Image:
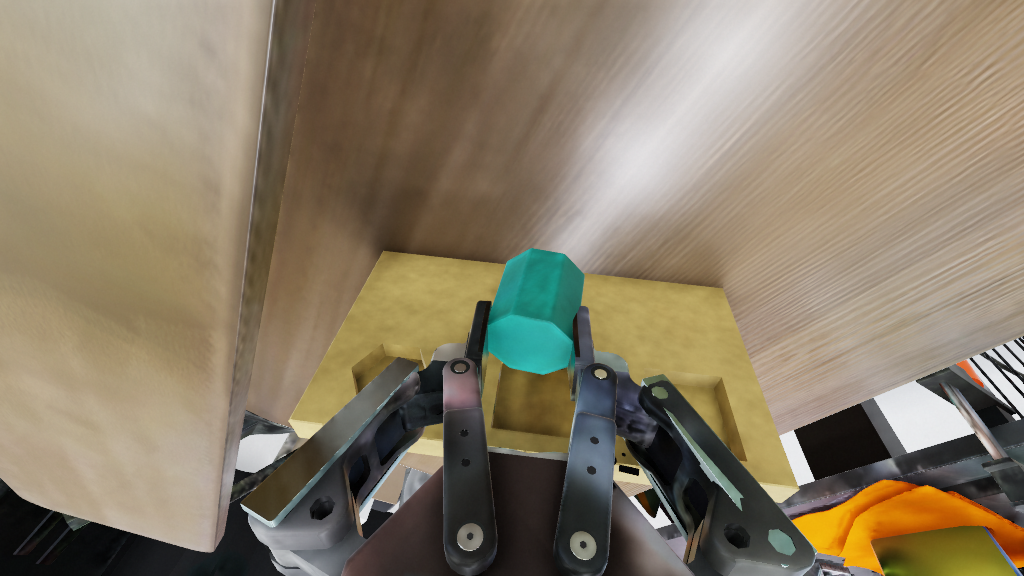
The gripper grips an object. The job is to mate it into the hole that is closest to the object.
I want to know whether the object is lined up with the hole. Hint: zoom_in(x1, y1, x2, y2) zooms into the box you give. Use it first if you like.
zoom_in(390, 240, 650, 500)
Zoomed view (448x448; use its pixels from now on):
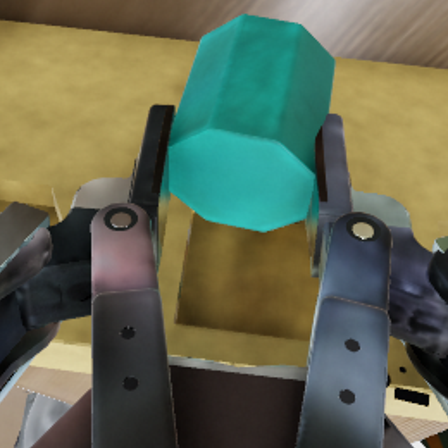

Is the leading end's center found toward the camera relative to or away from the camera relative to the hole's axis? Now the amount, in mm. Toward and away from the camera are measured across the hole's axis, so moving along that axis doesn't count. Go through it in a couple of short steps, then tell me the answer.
Leading end at [248, 165], hole at [254, 260]
Gap along the axis ≈ 20.4 mm
Pushed straight in, it lands at [242, 209]
Its miss has a component of 48.3 px away from the camera
Scale that way ≈ 2.88 px/mm
Offset = 48.3 / 2.88 = 16.8 mm
Answer: away, 16.8 mm

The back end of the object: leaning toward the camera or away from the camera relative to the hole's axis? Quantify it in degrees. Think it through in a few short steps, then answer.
Leading end at [248, 165]
30 mm back along its center line: [258, 92]
If it were straight, that would be at [258, 88]
The difference has a component of 4.0 px toward the camera
At about 2.76 px/mm, that's 4.0 / 2.76 = 1.4 mm
Its back end leans asin(1.4 / 30) = 3° that way, so its leading end points away from the camera
Answer: toward, 3°

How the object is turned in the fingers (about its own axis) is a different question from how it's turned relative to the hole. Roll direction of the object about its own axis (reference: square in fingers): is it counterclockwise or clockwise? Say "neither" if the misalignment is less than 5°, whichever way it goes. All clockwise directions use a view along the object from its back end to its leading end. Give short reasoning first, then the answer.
Across its leading end, its midline runs from [216, 159] to [280, 171]
Square in the fingers, that would run from [215, 162] to [281, 168]
So it's rolled about 8° clockwise
Answer: clockwise

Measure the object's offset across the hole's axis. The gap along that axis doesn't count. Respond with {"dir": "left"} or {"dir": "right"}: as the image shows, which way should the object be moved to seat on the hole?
{"dir": "right"}

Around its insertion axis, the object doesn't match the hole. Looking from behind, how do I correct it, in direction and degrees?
Counter-clockwise by 5°

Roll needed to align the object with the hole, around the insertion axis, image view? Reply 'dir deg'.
ccw 5

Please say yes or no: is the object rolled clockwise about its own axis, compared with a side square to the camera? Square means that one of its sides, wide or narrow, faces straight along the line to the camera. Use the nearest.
yes

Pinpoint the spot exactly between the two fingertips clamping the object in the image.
[240, 140]

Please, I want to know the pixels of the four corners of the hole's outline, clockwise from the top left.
[195, 190], [325, 206], [325, 343], [173, 323]

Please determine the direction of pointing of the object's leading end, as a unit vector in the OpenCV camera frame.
[-0.04, 0.69, 0.72]
